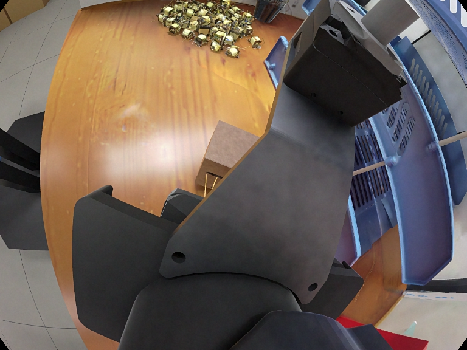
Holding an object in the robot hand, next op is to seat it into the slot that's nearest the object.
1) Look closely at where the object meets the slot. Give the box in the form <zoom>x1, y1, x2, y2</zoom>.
<zoom>160, 130, 260, 230</zoom>
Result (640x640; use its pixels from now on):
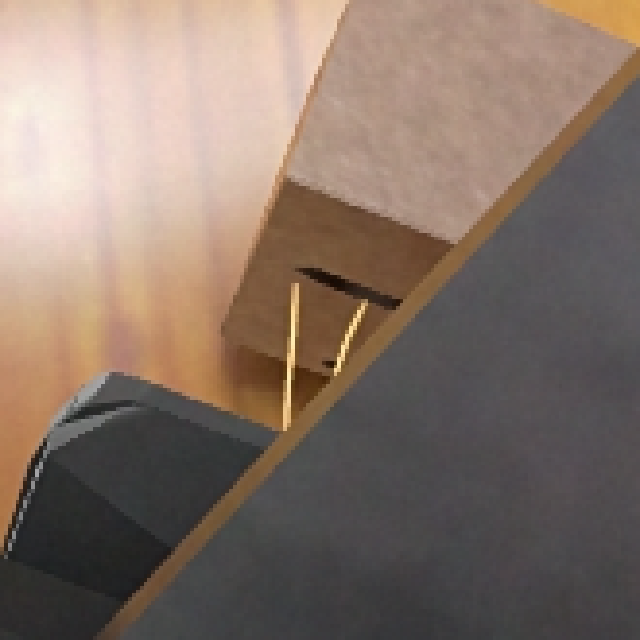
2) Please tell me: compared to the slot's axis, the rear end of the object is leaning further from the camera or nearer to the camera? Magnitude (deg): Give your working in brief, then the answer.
Leading end at (373, 302)
10 mm back along its center line: (356, 362)
If it were straight, that would be at (354, 365)
The difference has a component of 3.3 px nearer to the camera
At about 3.33 px/mm, that's 3.3 / 3.33 = 1.0 mm
Its rear end leans asin(1.0 / 10) = 6° that way, so its leading end points further from the camera
=> 6° nearer
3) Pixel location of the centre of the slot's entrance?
(374, 297)
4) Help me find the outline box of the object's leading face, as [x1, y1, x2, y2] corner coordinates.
[296, 283, 450, 321]
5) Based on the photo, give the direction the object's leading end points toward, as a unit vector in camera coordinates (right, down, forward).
[0.17, -0.78, 0.60]
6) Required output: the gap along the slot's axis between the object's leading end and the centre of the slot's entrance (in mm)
1.1
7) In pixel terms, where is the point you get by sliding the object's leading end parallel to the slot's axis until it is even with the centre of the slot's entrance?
(375, 295)
